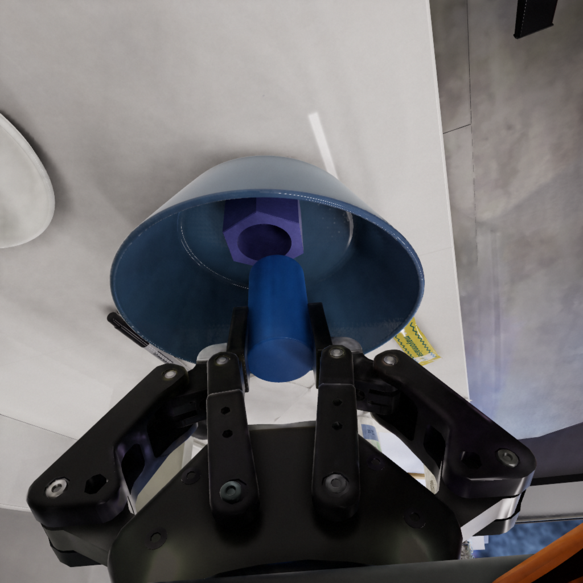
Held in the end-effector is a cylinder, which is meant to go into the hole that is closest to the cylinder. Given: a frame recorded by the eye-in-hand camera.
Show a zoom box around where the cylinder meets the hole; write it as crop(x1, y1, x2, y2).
crop(130, 170, 420, 460)
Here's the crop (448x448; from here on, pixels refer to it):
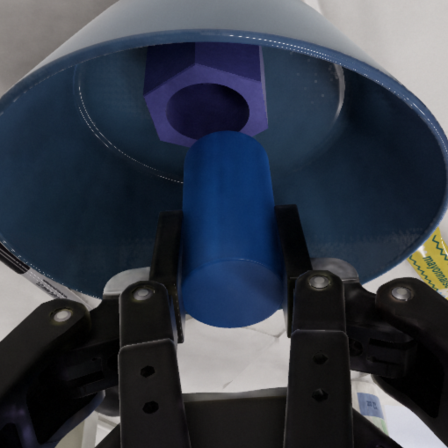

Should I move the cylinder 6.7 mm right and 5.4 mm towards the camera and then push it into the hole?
Not yet. That move goes the wrong way. Tilt the cylinder's rear end 14 degrees away from the camera, pivoting on its leading end. Shift the cylinder 6.7 mm left and 5.4 mm towards the camera. Then slide it straight in.
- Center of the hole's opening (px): [207, 113]
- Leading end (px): [226, 164]
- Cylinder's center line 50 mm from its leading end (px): [231, 270]
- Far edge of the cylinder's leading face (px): [226, 197]
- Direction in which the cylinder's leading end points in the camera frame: [-0.06, -0.64, 0.77]
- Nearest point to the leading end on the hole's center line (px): [207, 155]
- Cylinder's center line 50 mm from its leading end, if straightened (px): [228, 293]
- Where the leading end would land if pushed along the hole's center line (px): [225, 123]
